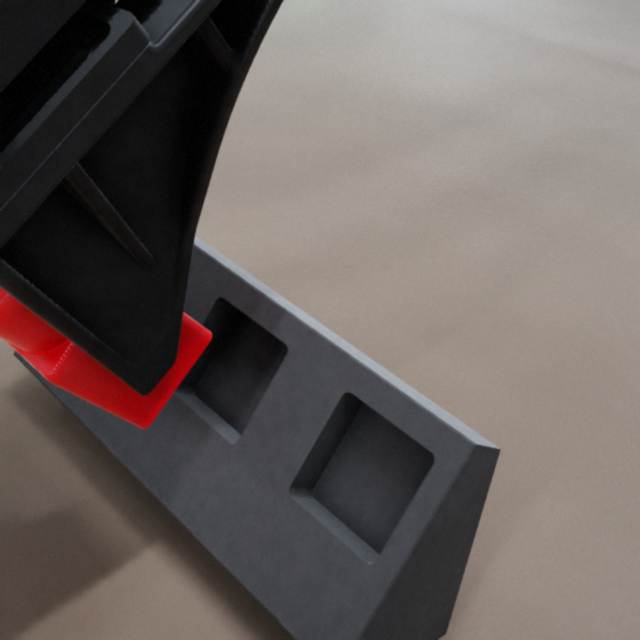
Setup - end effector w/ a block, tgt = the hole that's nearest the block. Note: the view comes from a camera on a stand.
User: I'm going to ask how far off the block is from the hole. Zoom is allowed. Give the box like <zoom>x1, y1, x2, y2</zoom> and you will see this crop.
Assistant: <zoom>50, 210, 360, 520</zoom>
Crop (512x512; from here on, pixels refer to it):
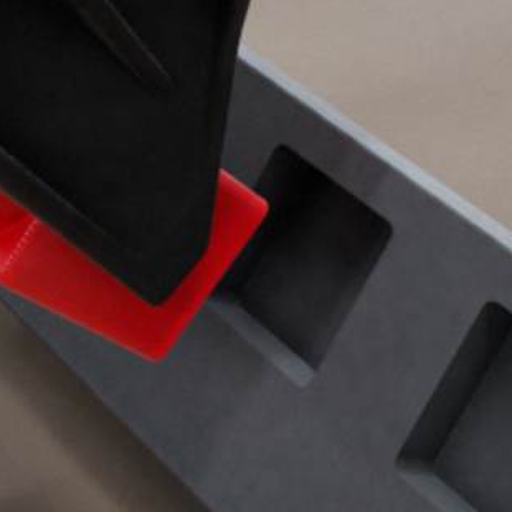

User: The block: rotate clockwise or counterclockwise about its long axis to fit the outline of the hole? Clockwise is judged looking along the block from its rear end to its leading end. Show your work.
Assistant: Across its leading end, its midline runs from (106,320) to (217,166)
Matched to the hole, that would run from (104,318) to (219,167)
So it's rolled about 2° counterclockwise
Answer: Clockwise

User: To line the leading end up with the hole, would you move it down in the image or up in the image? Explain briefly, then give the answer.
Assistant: Leading end at (161,243), hole at (291,262)
Gap along the axis ≈ 31.3 mm
Pushed straight in, it lands at (287,271)
Its miss has a component of 10.1 px down in the image
Scale that way ≈ 5.69 px/mm
Offset = 10.1 / 5.69 = 1.8 mm
Answer: Up

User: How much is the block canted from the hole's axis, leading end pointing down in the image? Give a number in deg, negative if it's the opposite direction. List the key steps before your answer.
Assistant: Leading end at (161,243)
10 mm back along its center line: (122,219)
If it were straight, that would be at (116,232)
The difference has a component of 14.3 px up in the image
At about 6.47 px/mm, that's 14.3 / 6.47 = 2.2 mm
Its rear end leans asin(2.2 / 10) = 13° that way, so its leading end points down in the image
Answer: 13
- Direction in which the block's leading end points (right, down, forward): [0.47, 0.40, 0.79]
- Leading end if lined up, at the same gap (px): (166,232)
